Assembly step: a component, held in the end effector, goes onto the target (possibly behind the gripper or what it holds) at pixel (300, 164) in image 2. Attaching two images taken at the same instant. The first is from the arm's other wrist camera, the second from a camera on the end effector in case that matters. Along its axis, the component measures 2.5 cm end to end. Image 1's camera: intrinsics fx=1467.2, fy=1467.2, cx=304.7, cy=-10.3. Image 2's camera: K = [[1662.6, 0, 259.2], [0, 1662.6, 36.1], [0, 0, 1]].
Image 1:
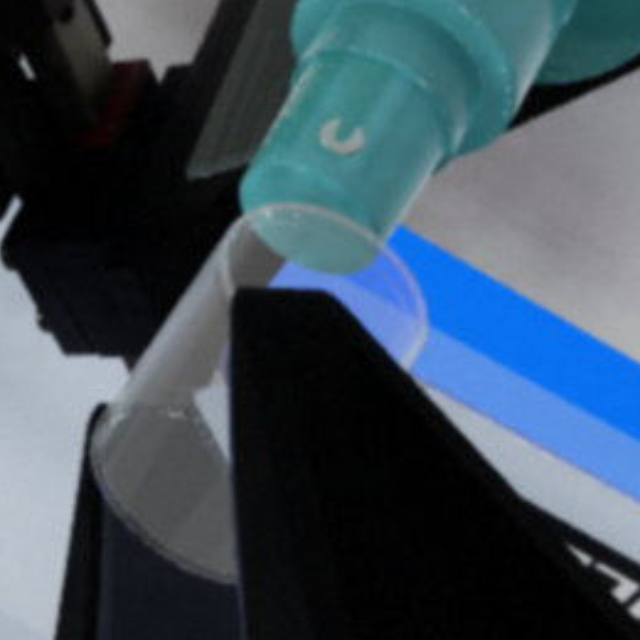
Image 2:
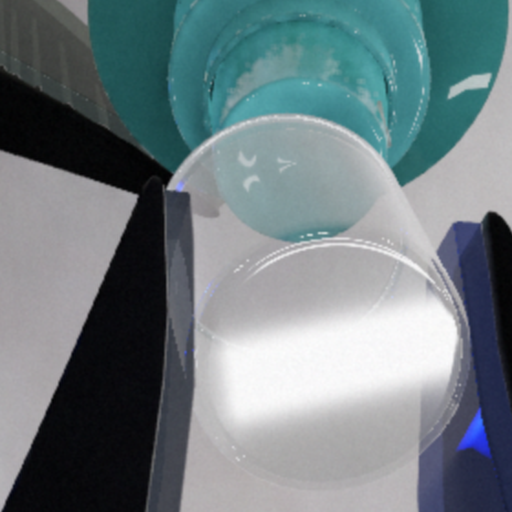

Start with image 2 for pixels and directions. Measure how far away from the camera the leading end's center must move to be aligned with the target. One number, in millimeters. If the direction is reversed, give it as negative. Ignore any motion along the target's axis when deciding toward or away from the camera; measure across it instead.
-4.6
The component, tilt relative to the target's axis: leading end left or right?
Left
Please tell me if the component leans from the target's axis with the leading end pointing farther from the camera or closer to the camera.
Farther
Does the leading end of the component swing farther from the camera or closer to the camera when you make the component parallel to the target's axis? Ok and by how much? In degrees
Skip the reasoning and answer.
Closer, 3°
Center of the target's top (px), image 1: [306, 223]
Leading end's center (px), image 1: [322, 292]
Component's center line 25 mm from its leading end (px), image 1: [193, 499]
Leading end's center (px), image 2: [282, 236]
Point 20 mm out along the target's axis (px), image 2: [298, 261]
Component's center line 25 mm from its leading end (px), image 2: [330, 362]
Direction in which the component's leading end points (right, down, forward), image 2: [-0.11, -0.22, 0.97]
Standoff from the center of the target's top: 4.4 mm
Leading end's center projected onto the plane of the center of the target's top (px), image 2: [282, 216]
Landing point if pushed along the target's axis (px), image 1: [342, 257]
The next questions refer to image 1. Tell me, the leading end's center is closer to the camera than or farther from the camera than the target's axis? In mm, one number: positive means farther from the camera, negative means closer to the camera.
1.9
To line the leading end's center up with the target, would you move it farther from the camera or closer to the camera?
Closer
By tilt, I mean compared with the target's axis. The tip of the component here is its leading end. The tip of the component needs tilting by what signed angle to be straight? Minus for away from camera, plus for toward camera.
+8°
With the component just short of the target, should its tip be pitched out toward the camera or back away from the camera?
Out toward the camera
